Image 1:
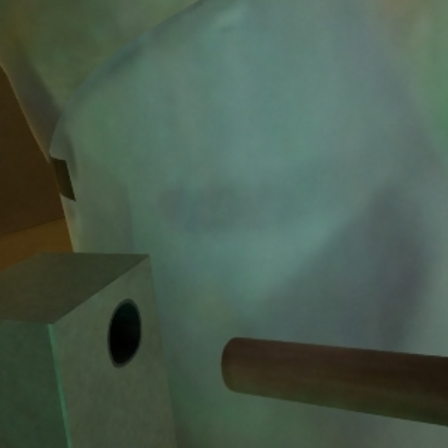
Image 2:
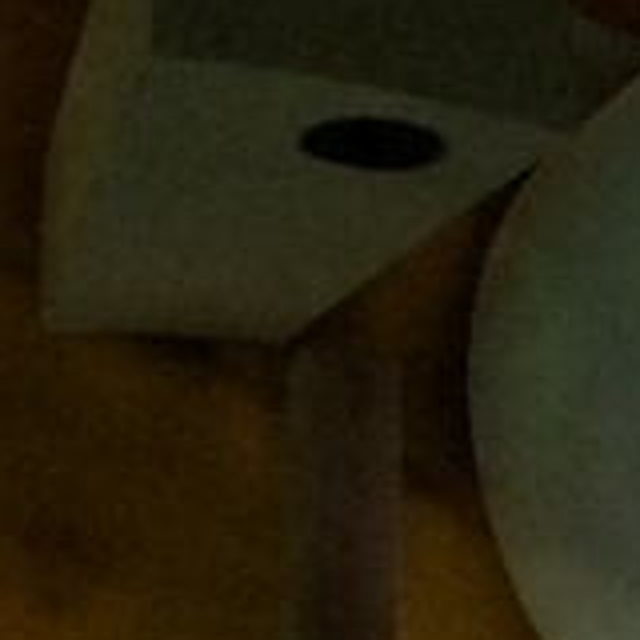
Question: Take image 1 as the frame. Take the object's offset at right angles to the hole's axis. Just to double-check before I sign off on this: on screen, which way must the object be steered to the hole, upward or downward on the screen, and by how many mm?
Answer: Upward, 4 mm
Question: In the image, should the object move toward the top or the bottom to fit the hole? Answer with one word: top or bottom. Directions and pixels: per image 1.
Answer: top
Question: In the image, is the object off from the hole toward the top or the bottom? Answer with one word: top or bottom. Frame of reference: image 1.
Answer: bottom
